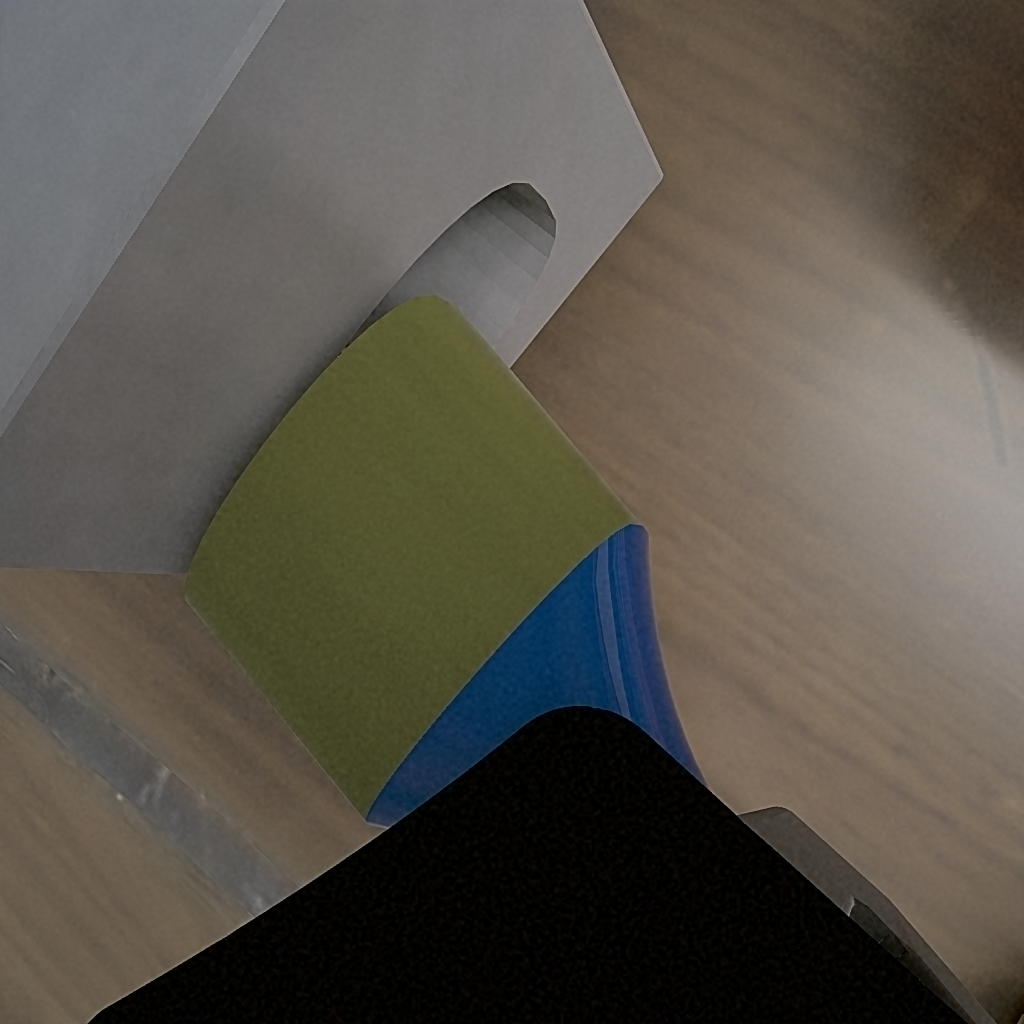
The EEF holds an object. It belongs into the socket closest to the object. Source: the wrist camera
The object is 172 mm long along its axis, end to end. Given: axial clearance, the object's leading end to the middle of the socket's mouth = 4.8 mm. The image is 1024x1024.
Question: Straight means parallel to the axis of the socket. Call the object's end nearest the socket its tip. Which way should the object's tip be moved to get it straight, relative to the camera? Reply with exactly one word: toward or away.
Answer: toward
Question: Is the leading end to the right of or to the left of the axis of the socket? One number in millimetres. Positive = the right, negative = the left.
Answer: -18.7
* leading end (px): [333, 467]
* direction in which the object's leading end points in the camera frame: [-0.65, -0.63, 0.42]
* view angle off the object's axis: 53°
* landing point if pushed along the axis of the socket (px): [314, 445]
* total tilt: 3°
